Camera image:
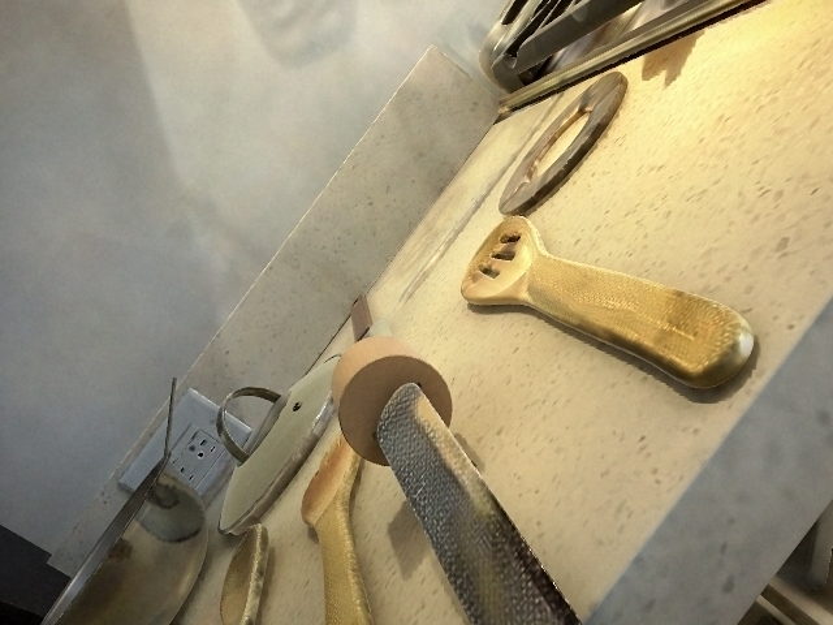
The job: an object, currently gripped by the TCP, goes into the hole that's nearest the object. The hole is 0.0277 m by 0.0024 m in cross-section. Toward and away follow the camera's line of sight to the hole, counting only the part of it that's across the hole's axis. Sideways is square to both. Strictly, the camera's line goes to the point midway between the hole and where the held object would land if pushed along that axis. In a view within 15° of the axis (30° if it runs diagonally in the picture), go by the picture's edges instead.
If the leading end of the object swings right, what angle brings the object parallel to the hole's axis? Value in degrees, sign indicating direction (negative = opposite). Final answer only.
1
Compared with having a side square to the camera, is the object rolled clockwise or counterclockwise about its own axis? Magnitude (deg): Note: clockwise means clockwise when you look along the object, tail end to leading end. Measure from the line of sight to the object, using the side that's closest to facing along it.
29° counterclockwise
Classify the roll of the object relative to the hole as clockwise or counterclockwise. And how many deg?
13° counterclockwise
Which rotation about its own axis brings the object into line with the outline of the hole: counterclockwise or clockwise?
Clockwise
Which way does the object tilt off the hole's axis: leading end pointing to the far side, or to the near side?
Near side
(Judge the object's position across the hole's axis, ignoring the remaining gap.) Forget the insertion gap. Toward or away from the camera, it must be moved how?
Away from the camera
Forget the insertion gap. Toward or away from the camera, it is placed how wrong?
Too much toward the camera
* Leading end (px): x=389, y=401
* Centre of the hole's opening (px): x=396, y=411
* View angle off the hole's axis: 17°
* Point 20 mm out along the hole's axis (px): x=404, y=425
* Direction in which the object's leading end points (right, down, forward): [-0.34, -0.39, 0.85]
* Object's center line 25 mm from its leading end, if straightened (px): x=399, y=419
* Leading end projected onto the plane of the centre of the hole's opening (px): x=388, y=399
